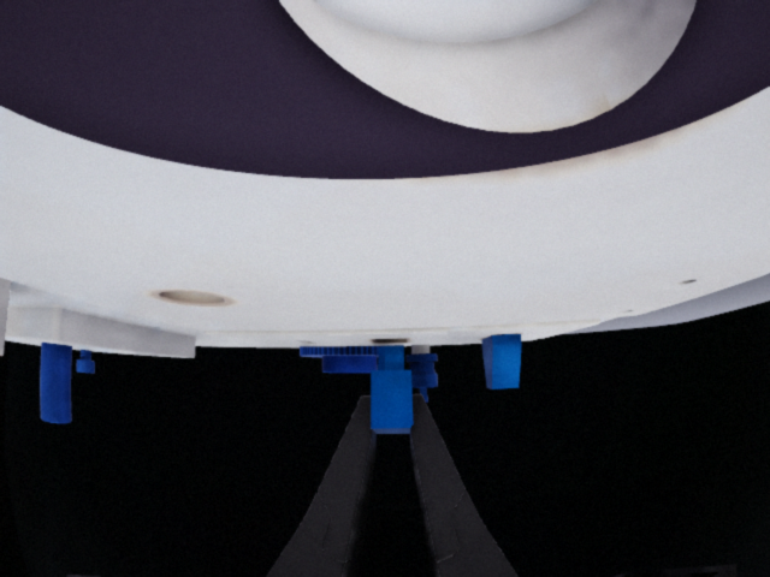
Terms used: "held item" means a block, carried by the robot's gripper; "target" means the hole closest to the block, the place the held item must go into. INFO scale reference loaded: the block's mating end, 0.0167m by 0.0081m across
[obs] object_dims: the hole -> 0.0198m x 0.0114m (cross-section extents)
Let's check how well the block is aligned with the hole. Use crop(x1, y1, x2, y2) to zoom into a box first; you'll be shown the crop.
crop(300, 290, 470, 460)
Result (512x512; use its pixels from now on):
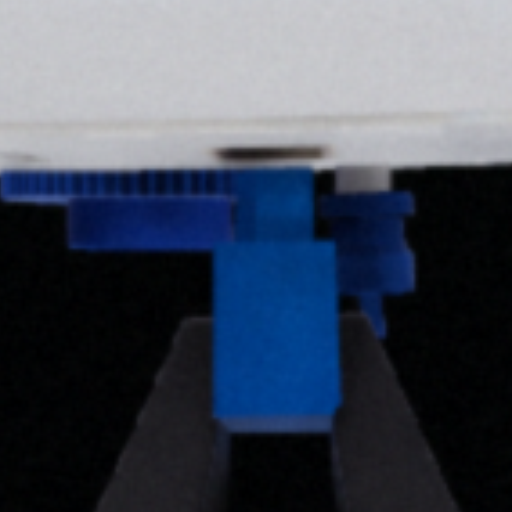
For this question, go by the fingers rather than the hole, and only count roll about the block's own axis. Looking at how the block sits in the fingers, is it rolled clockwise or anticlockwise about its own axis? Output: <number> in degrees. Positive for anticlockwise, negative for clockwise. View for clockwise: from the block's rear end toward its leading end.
-3
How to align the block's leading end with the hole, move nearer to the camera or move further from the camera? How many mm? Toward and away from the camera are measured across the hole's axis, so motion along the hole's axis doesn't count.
Can't tell exactly from this view: probably between 18.0 mm nearer and 5.0 mm further. I'd look again from closer, or from another side.
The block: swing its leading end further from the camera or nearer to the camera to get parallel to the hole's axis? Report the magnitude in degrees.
nearer, 14°
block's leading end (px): (273, 190)
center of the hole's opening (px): (270, 154)
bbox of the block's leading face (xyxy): [236, 166, 312, 210]
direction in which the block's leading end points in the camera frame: [-0.01, -0.89, 0.45]
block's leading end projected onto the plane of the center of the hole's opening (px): (272, 154)
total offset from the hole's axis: 0.5 mm
